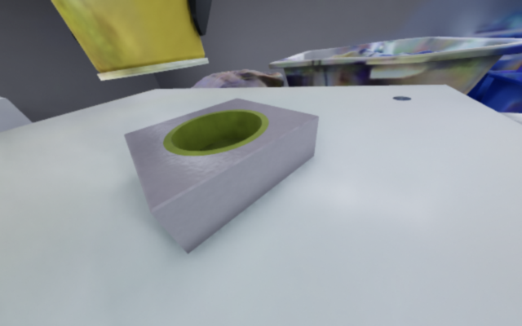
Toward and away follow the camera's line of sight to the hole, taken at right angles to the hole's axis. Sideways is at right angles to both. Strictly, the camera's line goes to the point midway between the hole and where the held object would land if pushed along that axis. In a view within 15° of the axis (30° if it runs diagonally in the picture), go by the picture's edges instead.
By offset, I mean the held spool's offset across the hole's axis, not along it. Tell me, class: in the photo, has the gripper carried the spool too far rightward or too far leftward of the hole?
It has carried it too far leftward.
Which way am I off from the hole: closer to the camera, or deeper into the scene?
Deeper into the scene.
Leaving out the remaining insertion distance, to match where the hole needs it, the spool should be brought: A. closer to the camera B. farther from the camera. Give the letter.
A
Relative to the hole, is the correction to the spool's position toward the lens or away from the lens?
Toward the lens
